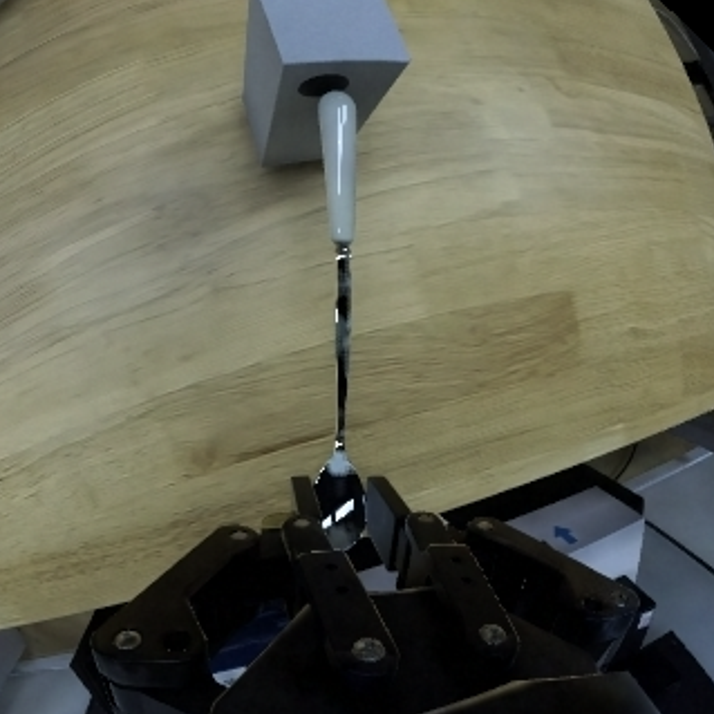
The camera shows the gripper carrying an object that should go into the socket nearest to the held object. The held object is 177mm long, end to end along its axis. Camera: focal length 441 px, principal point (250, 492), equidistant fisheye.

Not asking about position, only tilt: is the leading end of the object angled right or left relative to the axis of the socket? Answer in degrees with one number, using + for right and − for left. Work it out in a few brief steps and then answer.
Leading end at (336, 92)
50 mm back along its center line: (341, 212)
If it were straight, that would be at (370, 211)
The difference has a component of 27.9 px left
At about 2.83 px/mm, that's 27.9 / 2.83 = 9.9 mm
Its rear end leans asin(9.9 / 50) = 11° that way, so its leading end points right
=> 11
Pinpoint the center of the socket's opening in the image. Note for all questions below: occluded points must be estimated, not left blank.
(323, 86)
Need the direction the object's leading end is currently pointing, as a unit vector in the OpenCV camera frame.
[-0.02, -0.92, -0.40]
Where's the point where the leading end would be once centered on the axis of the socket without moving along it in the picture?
(325, 91)
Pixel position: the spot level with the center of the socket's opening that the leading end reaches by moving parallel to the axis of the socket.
(334, 87)
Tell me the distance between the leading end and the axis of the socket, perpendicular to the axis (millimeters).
4.5
